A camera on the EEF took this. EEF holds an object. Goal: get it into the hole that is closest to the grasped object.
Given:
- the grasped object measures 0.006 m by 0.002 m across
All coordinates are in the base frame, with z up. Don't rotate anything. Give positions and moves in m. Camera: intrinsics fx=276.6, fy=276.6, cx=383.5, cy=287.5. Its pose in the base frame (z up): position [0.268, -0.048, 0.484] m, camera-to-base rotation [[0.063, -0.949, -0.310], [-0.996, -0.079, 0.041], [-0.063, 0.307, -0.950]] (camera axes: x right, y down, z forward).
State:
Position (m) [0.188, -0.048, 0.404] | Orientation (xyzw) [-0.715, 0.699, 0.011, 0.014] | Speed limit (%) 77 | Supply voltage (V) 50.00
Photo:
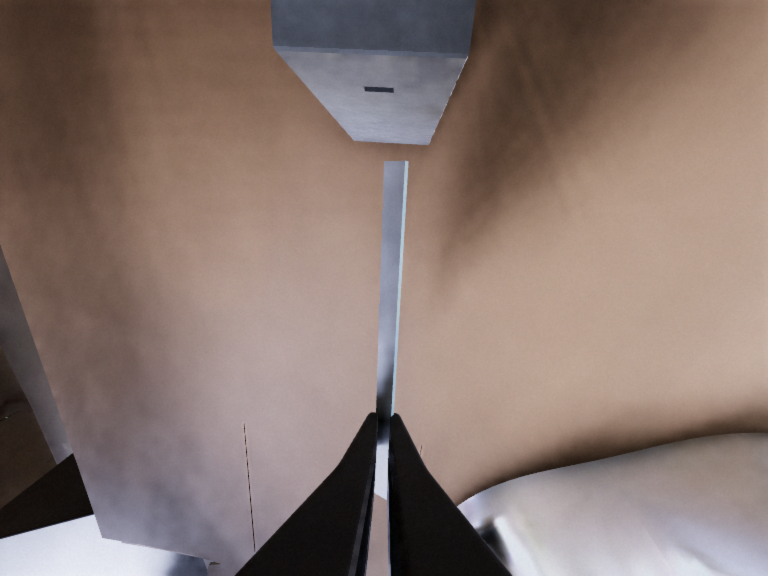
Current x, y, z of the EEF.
[0.188, -0.048, 0.404]
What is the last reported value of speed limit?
77%
